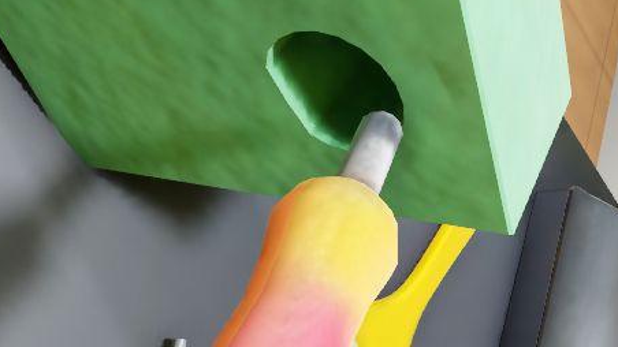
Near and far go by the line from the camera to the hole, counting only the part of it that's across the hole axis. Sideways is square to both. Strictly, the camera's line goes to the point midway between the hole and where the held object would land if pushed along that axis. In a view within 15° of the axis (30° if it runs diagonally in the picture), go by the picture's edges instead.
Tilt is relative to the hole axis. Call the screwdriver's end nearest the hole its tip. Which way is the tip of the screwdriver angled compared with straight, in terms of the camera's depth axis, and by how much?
Away from the camera, 8°
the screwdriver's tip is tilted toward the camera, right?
no
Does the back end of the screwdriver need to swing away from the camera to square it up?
Yes
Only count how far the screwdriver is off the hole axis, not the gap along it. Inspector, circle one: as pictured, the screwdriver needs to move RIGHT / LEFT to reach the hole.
Left
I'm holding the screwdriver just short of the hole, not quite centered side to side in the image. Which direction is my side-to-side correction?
Leftward.
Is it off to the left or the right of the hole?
right
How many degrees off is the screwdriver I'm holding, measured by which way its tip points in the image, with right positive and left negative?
-6°
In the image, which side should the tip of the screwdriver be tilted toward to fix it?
Right
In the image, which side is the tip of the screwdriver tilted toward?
Left
